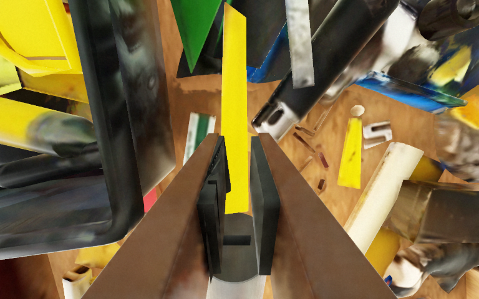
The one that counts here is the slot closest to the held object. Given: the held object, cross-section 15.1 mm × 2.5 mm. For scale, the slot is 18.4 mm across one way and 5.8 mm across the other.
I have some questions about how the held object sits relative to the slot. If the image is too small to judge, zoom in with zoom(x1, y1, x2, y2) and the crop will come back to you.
zoom(130, 100, 320, 290)
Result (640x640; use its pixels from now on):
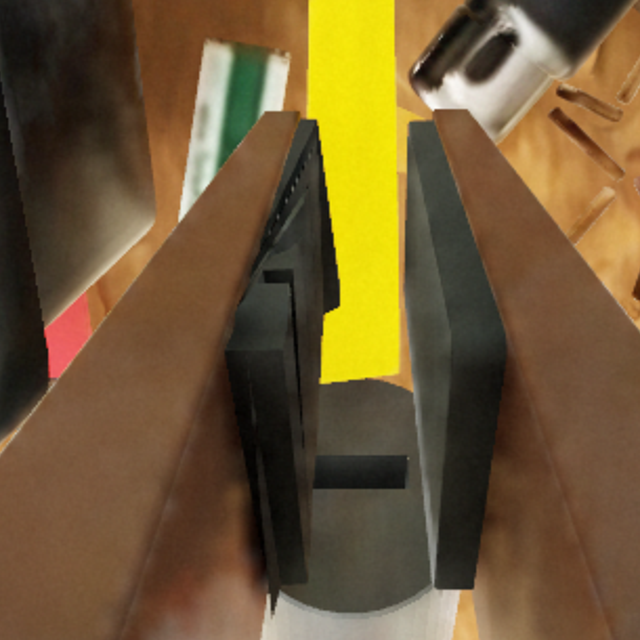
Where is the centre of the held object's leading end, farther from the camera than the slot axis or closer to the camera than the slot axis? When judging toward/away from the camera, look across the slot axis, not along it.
Farther
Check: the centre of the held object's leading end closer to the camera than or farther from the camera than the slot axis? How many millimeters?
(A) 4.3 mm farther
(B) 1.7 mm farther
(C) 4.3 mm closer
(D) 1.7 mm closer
A
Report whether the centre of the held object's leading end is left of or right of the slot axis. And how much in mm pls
Left, 0.4 mm
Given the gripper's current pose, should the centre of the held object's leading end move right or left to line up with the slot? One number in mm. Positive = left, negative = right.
-0.4
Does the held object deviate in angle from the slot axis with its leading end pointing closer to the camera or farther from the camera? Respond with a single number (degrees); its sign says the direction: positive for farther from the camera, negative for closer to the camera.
-0.6
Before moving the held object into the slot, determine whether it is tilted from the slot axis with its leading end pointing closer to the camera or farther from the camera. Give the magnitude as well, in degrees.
Closer, 0.6°
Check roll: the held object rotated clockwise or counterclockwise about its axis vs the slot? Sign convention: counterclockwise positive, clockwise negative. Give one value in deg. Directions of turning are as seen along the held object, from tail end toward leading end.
9.6
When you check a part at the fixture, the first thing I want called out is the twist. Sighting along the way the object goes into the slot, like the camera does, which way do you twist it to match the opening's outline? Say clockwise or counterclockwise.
clockwise
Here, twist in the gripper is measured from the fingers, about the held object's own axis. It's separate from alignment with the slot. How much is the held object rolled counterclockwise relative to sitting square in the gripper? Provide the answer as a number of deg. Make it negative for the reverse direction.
10.1
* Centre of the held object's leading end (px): x=351, y=373
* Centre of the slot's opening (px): x=353, y=471
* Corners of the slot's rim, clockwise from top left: x=299, y=455, x=407, y=455, x=410, y=488, x=296, y=489
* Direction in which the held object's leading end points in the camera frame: [-0.02, 0.90, 0.43]
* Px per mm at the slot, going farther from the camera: 5.8
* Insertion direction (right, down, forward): [-0.02, 0.90, 0.44]
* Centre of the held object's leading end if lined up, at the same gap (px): x=353, y=396
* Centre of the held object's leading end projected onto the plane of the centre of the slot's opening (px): x=351, y=447
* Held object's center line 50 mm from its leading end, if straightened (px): x=351, y=63
